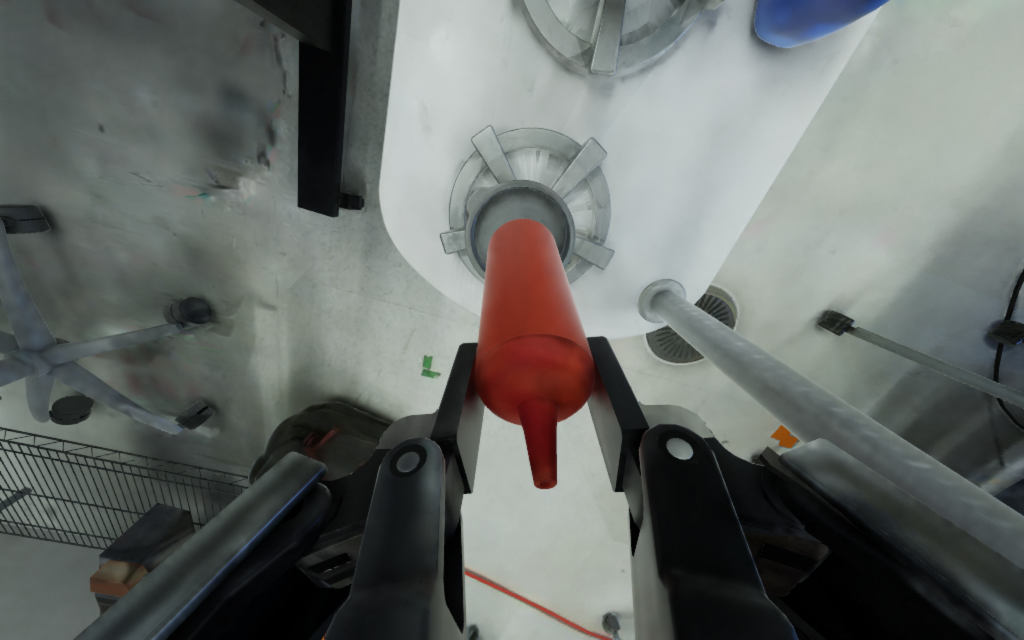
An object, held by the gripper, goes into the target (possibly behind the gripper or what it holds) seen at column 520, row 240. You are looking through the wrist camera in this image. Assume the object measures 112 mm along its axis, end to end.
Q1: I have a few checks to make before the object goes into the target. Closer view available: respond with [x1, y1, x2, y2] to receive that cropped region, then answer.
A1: [330, 60, 760, 490]
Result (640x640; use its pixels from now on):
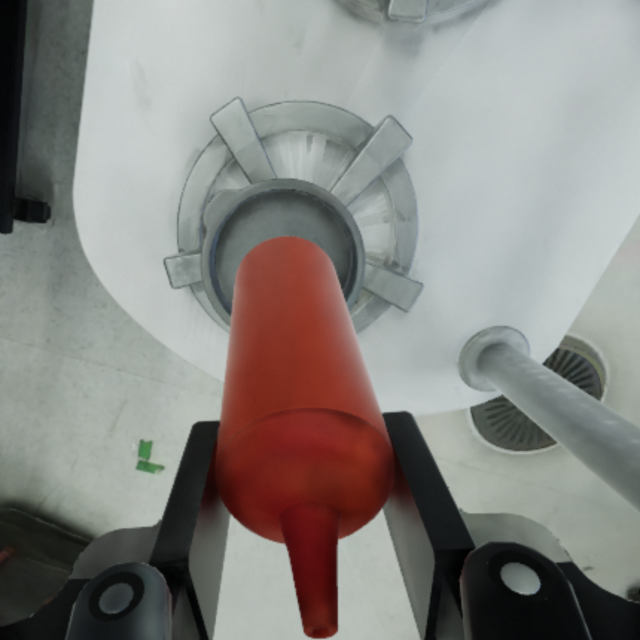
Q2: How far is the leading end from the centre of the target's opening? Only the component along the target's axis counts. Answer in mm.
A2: Unclear from nearly end-on: about 23 to 42 mm. A side view would settle it.
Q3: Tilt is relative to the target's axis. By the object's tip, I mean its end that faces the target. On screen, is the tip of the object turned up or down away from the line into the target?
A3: up
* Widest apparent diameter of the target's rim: 150 px
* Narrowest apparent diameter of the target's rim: 146 px
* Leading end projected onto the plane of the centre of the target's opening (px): (283, 268)
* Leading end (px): (285, 284)
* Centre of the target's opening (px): (283, 268)
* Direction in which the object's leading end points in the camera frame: [-0.02, -0.62, 0.78]
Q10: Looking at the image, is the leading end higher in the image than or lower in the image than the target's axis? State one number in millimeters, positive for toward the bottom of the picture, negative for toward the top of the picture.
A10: -0.2
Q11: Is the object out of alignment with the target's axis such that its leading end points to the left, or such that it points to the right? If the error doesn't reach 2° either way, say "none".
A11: none
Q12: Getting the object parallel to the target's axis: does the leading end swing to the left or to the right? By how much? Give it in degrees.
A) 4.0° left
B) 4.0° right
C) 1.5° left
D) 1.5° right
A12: D
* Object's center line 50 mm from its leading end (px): (294, 372)
